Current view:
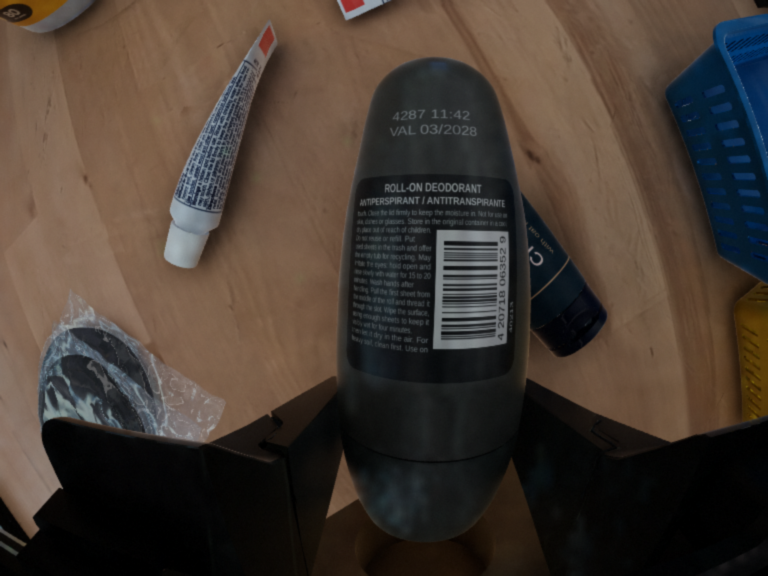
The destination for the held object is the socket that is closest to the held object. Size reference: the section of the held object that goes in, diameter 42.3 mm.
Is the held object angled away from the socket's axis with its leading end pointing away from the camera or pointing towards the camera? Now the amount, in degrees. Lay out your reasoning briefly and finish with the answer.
If it were straight, the held object would be seen about 48° from end-on
It's seen about 50° from end-on
Its rear end leans 50 - 48 = 2° away from the camera, so its leading end points towards the camera
Final answer: Towards, 2°
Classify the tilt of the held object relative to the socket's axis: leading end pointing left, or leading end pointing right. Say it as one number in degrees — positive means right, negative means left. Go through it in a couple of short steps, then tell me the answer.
Leading end at (423,506)
50 mm back along its center line: (432,336)
If it were straight, that would be at (420,337)
The difference has a component of 12.3 px right
At about 4.37 px/mm, that's 12.3 / 4.37 = 2.8 mm
Its rear end leans asin(2.8 / 50) = 3° that way, so its leading end points left
Final answer: -3
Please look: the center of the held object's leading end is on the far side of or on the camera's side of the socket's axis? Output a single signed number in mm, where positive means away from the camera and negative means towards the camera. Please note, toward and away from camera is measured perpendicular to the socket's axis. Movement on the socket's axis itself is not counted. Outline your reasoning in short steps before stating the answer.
Leading end at (423,506), socket at (425,541)
Gap along the axis ≈ 18.1 mm
Pushed straight in, it lands at (424,548)
Its miss has a component of 7.5 px towards the camera
Scale that way ≈ 2.25 px/mm
Offset = 7.5 / 2.25 = 3.3 mm
Final answer: -3.3
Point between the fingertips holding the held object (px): (424,389)
